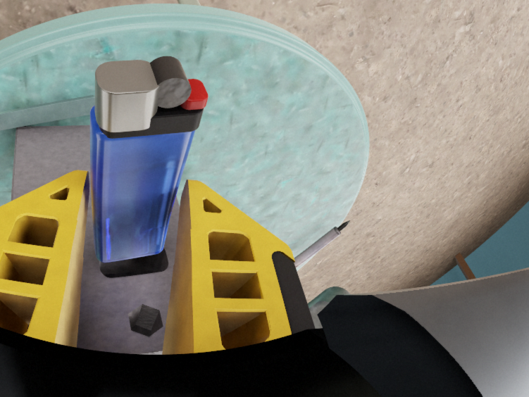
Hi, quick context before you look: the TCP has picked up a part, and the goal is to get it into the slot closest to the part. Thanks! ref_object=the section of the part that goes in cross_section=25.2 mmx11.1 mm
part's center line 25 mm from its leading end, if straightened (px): (137, 203)
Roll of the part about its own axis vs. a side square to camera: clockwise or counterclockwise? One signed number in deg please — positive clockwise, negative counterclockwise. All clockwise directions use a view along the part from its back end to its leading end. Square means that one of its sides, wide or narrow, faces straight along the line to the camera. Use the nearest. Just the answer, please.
-18
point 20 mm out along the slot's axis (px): (140, 232)
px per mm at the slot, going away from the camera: 2.1
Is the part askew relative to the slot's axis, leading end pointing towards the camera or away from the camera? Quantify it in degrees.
7° away
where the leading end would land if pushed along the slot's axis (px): (124, 267)
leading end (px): (128, 246)
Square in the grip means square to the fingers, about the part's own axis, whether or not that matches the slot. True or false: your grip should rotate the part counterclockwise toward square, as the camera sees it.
False
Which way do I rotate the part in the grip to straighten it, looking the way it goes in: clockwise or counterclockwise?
clockwise
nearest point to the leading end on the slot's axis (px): (138, 240)
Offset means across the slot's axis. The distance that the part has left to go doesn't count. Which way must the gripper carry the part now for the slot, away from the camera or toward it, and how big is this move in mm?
Away from the camera, 3.5 mm.
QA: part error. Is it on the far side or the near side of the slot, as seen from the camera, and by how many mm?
Near side, 3.5 mm
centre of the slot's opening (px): (133, 261)
